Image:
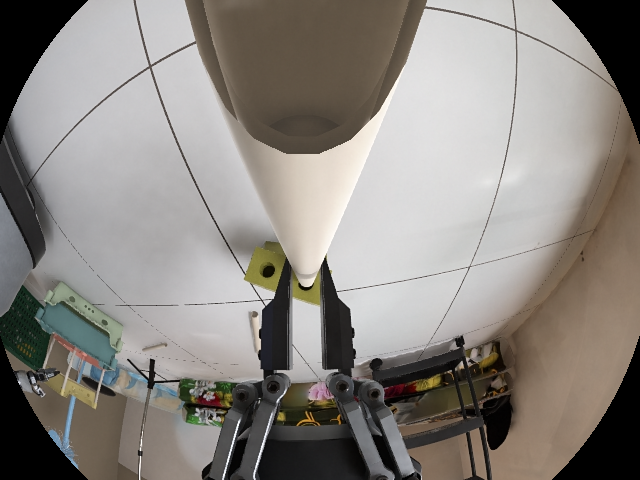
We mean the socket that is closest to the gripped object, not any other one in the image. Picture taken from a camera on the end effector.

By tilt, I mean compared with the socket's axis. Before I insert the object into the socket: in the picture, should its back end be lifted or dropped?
Lifted
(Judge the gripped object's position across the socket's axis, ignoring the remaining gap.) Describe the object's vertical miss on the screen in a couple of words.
Too far up
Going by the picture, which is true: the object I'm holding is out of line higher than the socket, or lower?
higher
